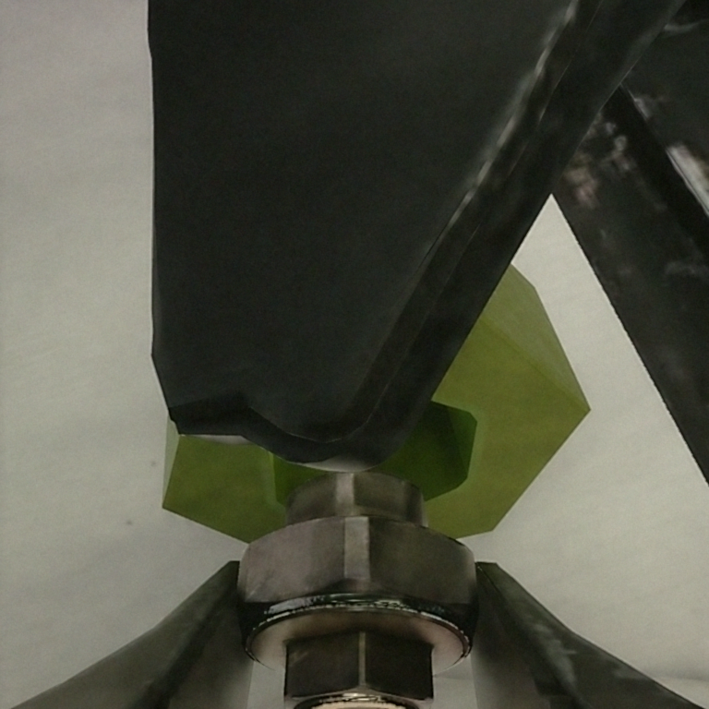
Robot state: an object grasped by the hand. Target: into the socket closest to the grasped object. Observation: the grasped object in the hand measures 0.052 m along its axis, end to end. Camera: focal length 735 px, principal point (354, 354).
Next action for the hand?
Tilt the object's tail end 8.2° right and 2.8° towards the camera, pivoting on its leading end. Shift the object 0.004 m right and 0.001 m away from the camera. Then slide it straight in.
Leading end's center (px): (357, 501)
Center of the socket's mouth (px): (373, 462)
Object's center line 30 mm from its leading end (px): (356, 660)
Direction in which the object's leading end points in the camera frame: [0.01, -0.76, 0.65]
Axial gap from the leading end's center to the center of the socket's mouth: 0.009 m
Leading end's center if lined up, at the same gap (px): (379, 499)
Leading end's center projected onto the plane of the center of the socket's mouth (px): (352, 463)
